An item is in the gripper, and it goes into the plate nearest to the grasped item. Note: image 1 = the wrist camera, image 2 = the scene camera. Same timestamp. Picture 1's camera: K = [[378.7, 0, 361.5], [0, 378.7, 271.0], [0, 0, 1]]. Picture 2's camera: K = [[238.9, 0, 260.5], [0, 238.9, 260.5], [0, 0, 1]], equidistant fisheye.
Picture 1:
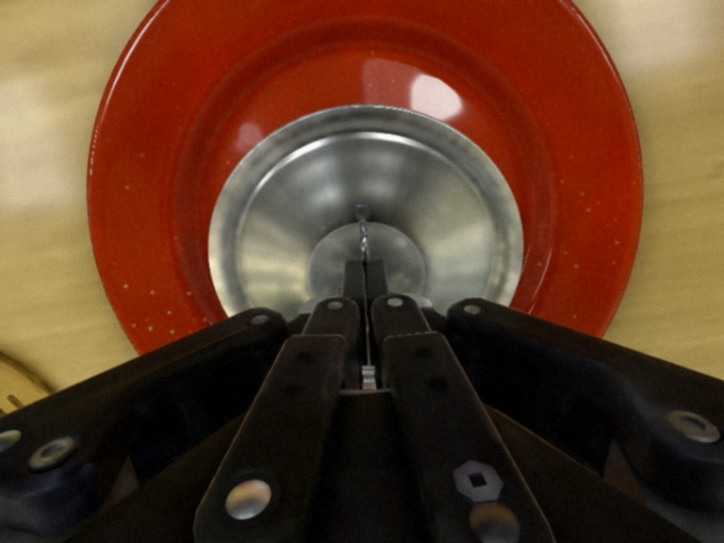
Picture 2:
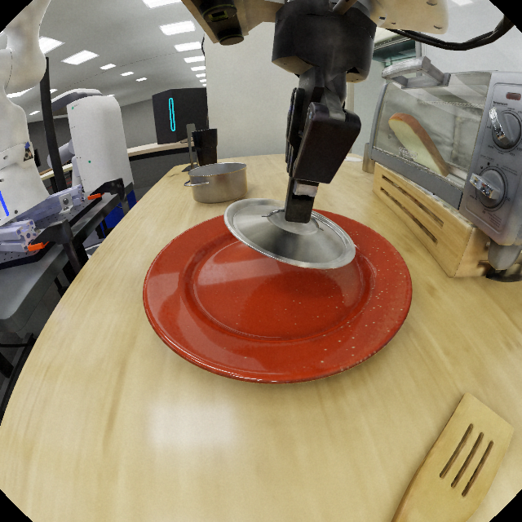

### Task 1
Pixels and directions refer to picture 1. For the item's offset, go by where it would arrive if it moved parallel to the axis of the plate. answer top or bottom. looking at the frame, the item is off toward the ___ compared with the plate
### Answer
bottom
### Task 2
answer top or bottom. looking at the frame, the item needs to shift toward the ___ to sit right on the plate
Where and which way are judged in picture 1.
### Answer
top
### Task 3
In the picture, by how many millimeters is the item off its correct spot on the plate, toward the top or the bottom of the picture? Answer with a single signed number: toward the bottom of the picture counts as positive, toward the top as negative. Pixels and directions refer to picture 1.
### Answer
+13 mm
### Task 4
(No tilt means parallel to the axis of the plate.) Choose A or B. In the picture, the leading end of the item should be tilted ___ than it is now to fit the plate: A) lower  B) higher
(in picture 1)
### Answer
A
